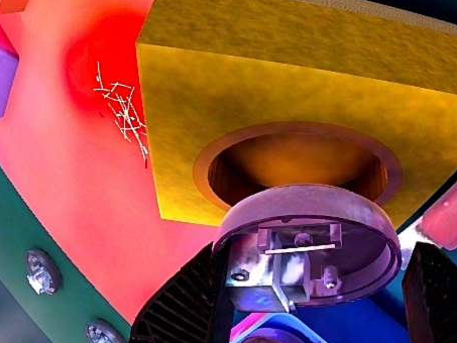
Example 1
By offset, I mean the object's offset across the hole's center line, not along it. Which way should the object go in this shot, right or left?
It should go left.
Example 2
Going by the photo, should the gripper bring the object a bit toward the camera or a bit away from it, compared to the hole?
A bit toward the camera, 7.2 mm.
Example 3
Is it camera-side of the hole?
No.
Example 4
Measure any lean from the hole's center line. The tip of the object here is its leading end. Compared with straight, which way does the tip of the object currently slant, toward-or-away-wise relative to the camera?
Away from the camera
